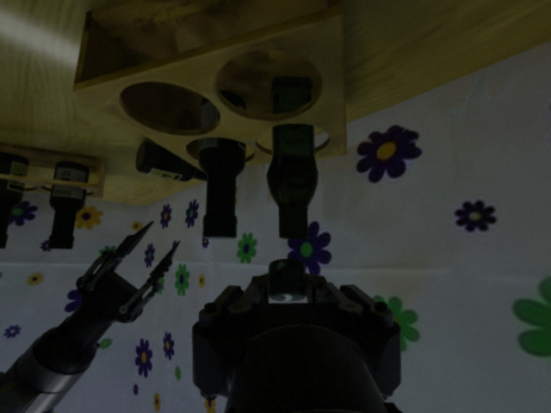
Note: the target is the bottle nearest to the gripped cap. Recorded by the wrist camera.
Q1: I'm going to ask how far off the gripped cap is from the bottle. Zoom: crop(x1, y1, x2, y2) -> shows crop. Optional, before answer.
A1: crop(230, 210, 340, 320)
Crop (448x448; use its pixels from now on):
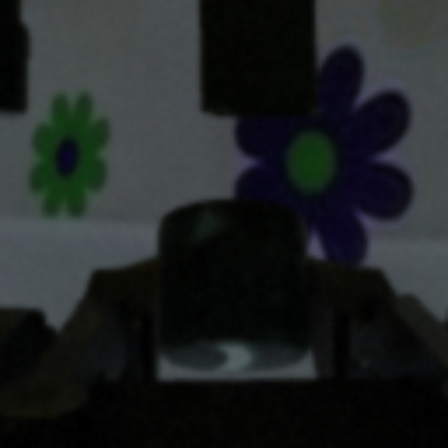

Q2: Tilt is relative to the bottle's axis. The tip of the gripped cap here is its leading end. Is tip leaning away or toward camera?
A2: away

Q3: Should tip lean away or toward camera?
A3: toward

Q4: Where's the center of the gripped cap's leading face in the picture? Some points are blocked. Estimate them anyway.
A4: [231, 219]

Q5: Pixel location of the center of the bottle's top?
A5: [261, 113]

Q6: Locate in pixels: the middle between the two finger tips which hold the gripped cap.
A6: [230, 269]

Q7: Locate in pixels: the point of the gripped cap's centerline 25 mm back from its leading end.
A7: [234, 339]

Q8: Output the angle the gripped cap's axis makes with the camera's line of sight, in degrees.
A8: 71°

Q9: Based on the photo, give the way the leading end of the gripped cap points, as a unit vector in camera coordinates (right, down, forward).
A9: [0.00, -0.85, 0.53]

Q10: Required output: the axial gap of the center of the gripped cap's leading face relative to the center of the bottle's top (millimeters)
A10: 22.3 mm

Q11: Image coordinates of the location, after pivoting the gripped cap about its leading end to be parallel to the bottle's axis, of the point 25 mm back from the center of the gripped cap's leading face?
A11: [234, 341]

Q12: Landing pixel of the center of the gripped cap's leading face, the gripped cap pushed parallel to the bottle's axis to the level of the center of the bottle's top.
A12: [229, 115]

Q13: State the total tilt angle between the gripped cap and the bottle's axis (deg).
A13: 20°
